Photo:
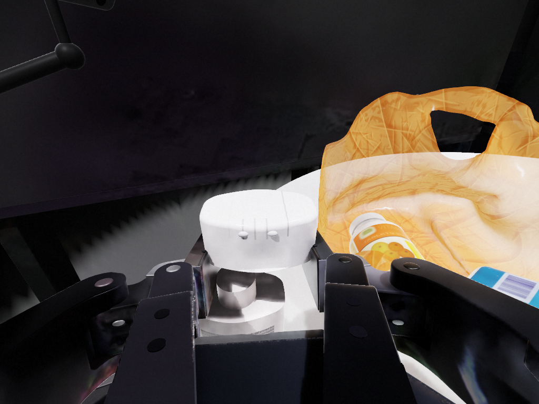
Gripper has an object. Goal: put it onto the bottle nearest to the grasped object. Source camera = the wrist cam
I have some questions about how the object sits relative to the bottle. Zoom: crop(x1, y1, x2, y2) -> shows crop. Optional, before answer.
crop(170, 170, 350, 350)
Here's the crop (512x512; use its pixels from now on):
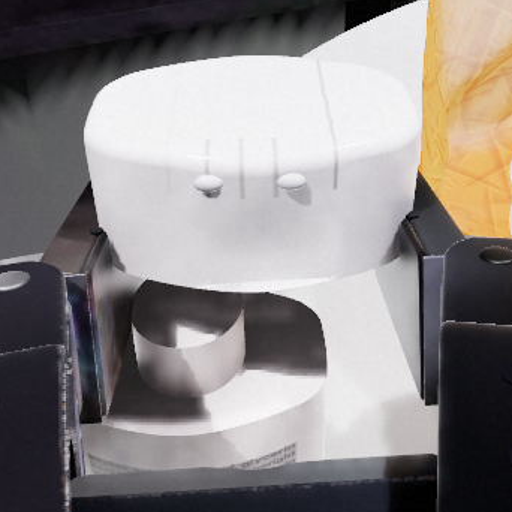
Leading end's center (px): [257, 221]
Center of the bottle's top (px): [186, 302]
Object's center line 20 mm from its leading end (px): [254, 107]
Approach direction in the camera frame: [0.01, 0.86, 0.51]
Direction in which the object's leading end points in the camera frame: [0.00, 0.88, 0.47]
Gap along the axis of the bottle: 14.7 mm
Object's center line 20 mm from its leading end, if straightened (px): [253, 110]
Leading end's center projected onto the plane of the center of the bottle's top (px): [259, 290]
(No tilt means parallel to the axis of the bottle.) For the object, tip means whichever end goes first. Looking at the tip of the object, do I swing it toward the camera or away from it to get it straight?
Away
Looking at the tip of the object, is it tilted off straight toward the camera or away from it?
Toward
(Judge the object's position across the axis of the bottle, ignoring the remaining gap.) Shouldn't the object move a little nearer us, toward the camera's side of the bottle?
Yes
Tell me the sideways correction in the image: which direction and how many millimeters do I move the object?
Left, 11.8 mm
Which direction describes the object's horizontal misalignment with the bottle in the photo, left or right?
Right
